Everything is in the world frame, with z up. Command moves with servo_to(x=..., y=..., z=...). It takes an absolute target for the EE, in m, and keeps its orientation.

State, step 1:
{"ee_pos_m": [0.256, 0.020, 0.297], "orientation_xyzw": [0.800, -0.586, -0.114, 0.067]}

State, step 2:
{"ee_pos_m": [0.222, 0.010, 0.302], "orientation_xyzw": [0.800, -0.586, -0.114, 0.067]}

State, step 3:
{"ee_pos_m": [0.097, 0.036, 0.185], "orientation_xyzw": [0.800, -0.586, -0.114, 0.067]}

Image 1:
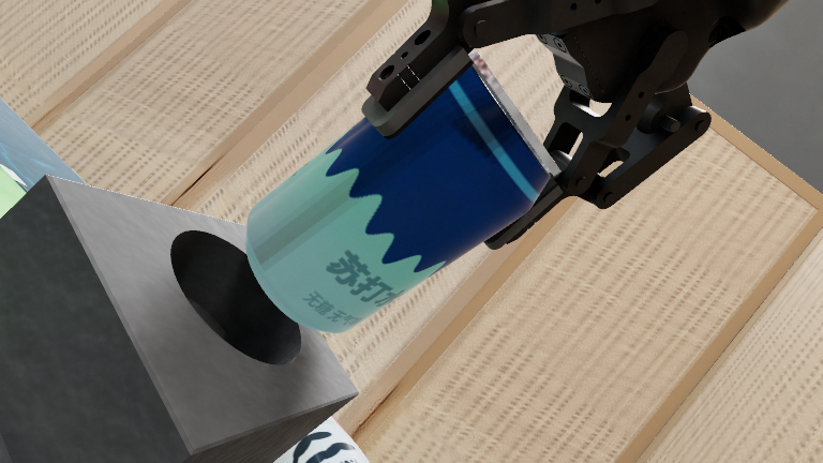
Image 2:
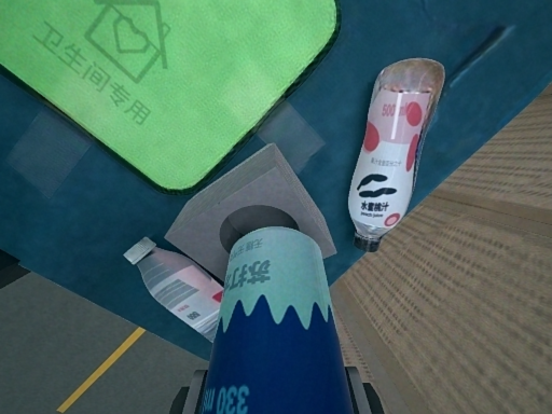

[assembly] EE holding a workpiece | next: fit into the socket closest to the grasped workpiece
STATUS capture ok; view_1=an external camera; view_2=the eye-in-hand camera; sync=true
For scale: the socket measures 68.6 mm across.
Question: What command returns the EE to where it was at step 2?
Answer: servo_to(x=0.222, y=0.010, z=0.302)

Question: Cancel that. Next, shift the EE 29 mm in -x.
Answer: servo_to(x=0.068, y=0.036, z=0.185)
